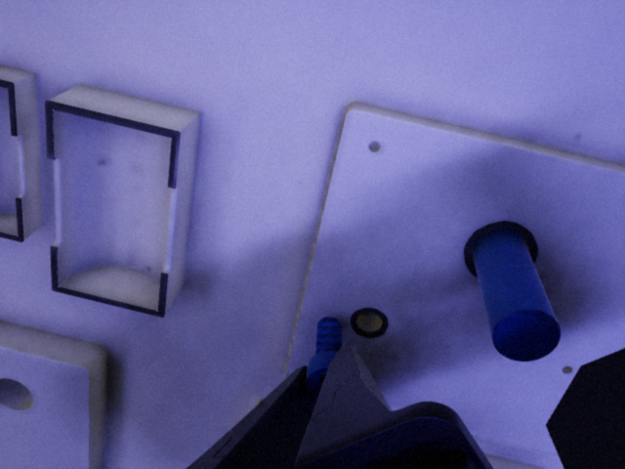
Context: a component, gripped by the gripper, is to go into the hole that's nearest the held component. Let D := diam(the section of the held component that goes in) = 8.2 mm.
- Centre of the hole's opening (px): (369, 323)
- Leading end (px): (329, 326)
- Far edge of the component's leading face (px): (328, 336)
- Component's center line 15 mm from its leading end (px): (328, 355)
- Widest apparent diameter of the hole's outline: 26 px
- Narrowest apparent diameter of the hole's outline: 21 px
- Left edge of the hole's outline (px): (356, 321)
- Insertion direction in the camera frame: [0.13, -0.47, 0.87]
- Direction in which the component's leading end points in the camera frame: [0.04, -0.46, 0.89]
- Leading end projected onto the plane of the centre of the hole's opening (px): (330, 320)

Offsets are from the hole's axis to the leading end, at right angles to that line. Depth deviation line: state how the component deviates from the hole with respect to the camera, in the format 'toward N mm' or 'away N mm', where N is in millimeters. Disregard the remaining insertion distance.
away 1 mm

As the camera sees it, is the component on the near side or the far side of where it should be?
the far side

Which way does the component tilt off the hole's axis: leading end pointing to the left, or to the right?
Left

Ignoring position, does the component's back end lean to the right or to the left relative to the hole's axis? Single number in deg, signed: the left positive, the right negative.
-5.0

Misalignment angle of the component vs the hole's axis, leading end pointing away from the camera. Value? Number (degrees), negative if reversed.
1.5

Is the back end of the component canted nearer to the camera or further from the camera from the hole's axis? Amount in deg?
Nearer, 1.5 degrees
